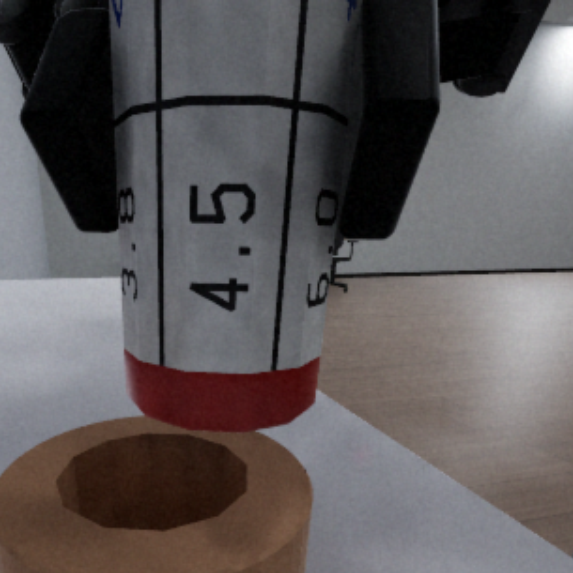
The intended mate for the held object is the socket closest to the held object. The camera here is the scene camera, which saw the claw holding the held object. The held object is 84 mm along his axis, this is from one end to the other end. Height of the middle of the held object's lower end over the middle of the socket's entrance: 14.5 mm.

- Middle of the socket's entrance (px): (154, 472)
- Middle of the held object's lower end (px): (219, 397)
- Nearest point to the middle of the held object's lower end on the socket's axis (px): (151, 397)
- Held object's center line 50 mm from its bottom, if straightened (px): (226, 31)
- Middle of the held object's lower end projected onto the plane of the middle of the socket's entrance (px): (218, 473)
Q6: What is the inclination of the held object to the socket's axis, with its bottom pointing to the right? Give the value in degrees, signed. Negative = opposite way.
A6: -1
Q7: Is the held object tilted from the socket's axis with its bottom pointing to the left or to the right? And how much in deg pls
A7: Left, 1 degree
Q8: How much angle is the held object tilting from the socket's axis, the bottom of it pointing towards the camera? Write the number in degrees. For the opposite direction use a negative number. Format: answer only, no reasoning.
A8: 0
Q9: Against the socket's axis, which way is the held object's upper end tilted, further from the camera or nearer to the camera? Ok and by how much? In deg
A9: 0 degrees
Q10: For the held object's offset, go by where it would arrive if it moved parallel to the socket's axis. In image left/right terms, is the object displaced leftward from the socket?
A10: No
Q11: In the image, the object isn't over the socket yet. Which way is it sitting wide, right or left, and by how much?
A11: Right, 11.5 mm
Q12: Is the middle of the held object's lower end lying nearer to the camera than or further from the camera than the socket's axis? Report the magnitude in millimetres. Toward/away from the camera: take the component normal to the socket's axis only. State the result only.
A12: Nearer, 0.7 mm
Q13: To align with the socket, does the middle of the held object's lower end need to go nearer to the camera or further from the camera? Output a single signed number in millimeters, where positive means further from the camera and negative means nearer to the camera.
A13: 0.7
